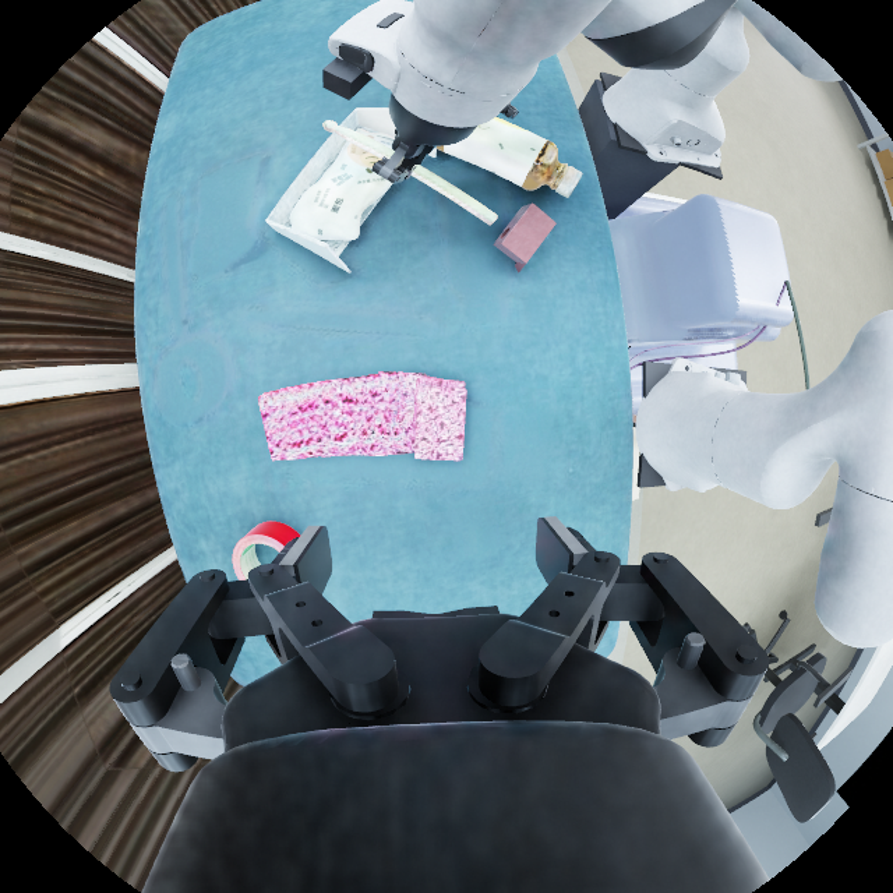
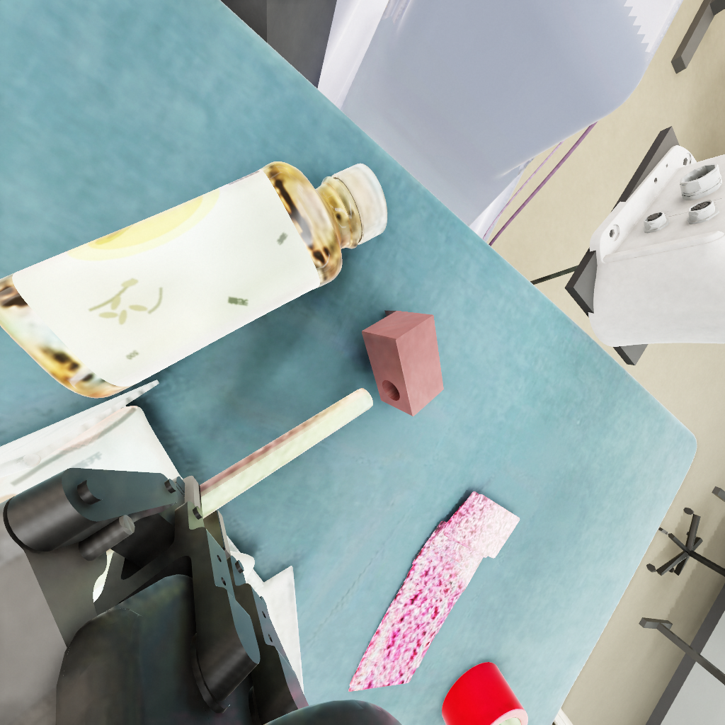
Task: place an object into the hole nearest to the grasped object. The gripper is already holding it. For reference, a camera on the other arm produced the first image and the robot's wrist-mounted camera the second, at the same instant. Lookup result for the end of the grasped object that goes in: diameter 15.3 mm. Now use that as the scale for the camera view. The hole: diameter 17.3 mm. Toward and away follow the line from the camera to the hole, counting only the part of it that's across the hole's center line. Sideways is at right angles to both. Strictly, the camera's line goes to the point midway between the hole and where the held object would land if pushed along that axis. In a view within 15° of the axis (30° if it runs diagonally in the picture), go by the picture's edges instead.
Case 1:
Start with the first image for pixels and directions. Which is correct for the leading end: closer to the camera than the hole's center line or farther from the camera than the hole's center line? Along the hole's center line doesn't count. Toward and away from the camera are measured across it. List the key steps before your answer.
The first image: leading end at (494, 221), hole at (505, 233)
The second image: leading end at (367, 396), hole at (390, 390)
Let g be the gap along the axis, d the offset away from the first image's camera, and s the offset downward in the first image
s ≈ -3.9 mm
In the first image it looks 18.1 mm out along the axis: 0.98 g + 0.2 d = 18.1
In the second image it looks -6.5 mm across the axis (down is positive): -0.83 d + 0.56 s = -6.5
Solving: g = 17.4 mm, d = 5.2 mm
Answer: farther
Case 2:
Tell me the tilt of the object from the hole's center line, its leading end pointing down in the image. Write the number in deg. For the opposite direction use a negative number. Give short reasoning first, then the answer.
Leading end at (494, 221)
50 mm back along its center line: (458, 196)
If it were straight, that would be at (458, 195)
The difference has a component of 1.1 px down in the image
At about 0.86 px/mm, that's 1.1 / 0.86 = 1.3 mm
Its tail end leans asin(1.3 / 50) = 1° that way, so its leading end points up in the image
Answer: -1
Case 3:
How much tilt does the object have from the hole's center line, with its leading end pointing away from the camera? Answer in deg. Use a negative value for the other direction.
-6
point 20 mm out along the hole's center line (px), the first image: (491, 222)
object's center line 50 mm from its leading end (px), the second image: (303, 437)
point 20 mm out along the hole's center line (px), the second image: (370, 406)
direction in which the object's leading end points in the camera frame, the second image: [0.80, -0.46, 0.38]
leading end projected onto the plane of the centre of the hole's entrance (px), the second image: (385, 383)
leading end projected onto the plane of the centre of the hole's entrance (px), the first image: (506, 230)
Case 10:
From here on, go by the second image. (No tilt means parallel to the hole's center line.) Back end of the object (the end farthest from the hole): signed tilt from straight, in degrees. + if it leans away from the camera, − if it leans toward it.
5°
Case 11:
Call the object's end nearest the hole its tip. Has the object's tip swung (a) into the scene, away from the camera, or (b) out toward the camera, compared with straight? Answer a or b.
b
